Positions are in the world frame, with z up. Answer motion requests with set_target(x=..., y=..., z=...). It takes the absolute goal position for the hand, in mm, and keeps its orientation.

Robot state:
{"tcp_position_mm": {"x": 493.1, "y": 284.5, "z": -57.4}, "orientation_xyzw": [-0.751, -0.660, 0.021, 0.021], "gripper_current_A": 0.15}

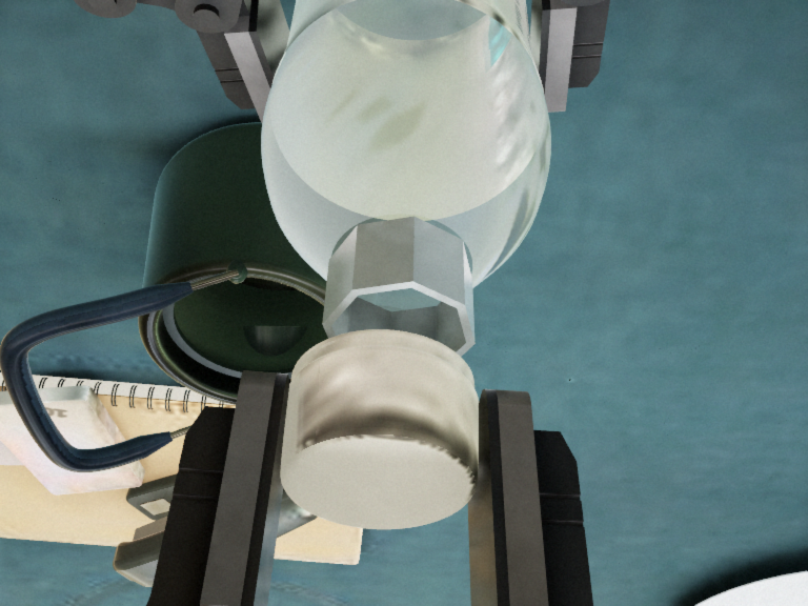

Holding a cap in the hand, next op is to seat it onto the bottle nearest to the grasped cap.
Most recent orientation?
[-0.751, -0.660, 0.021, 0.021]
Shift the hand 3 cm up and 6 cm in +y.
set_target(x=493.1, y=344.5, z=-27.4)
